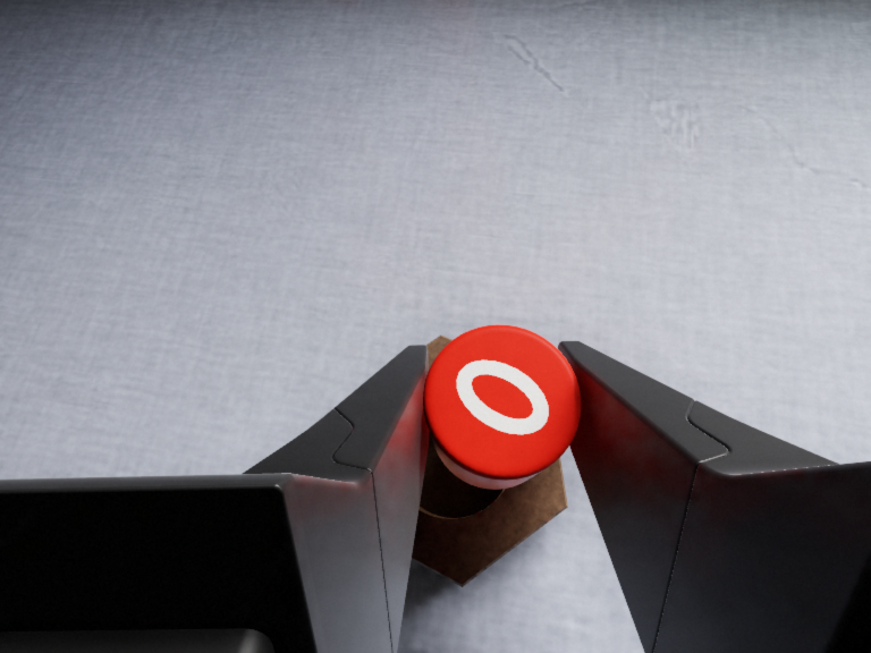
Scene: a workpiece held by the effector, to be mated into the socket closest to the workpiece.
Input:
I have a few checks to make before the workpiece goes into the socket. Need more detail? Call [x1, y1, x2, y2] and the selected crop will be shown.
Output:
[300, 243, 710, 653]
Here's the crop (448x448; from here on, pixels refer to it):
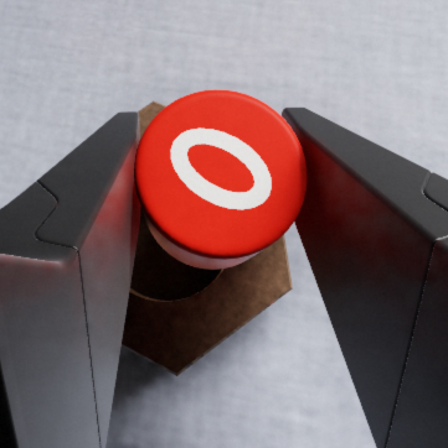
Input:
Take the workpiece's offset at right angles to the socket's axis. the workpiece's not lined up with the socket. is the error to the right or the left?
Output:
to the right
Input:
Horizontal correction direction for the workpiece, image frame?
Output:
left
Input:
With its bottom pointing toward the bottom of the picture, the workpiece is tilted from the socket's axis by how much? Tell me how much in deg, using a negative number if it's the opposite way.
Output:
1
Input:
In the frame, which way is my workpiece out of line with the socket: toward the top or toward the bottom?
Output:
top
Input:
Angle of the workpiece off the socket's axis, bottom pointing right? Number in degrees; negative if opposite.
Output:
-2
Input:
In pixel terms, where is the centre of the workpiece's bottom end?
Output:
(209, 199)
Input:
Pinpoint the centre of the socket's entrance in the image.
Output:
(164, 226)
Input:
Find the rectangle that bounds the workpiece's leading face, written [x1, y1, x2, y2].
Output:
[142, 135, 277, 269]
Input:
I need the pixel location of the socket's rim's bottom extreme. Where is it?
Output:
(165, 301)
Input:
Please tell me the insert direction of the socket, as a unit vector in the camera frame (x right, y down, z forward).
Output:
[0.07, 0.34, 0.94]
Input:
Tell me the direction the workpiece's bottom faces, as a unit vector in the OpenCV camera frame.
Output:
[0.04, 0.36, 0.93]
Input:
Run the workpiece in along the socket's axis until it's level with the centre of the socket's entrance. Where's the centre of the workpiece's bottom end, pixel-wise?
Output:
(209, 200)
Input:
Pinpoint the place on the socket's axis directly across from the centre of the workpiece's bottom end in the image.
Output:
(164, 226)
